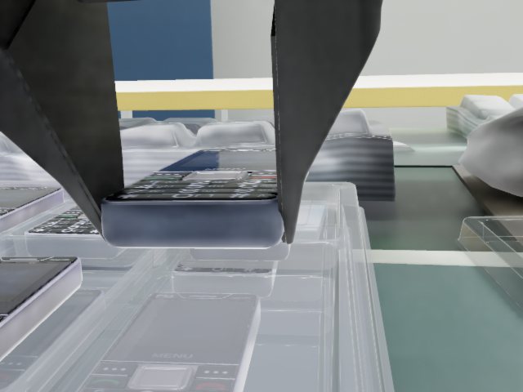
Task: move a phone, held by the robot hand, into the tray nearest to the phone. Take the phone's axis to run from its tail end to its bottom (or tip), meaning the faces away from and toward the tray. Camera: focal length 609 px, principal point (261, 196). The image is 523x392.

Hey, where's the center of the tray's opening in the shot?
(224, 298)

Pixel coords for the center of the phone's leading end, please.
(229, 206)

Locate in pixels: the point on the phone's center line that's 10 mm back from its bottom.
(227, 179)

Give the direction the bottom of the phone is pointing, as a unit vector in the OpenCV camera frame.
[0.03, 0.98, 0.19]

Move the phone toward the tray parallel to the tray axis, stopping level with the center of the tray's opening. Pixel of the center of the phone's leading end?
(232, 285)

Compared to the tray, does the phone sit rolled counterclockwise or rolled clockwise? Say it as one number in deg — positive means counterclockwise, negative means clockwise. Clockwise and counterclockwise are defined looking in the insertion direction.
-1

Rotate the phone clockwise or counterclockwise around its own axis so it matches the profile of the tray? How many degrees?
1 degree counterclockwise

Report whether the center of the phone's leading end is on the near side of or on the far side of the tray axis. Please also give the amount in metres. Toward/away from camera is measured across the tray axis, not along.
0.012 m to the far side

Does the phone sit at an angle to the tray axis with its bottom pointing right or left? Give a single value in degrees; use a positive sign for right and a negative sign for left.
0

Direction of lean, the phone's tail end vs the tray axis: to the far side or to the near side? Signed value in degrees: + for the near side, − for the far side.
-1
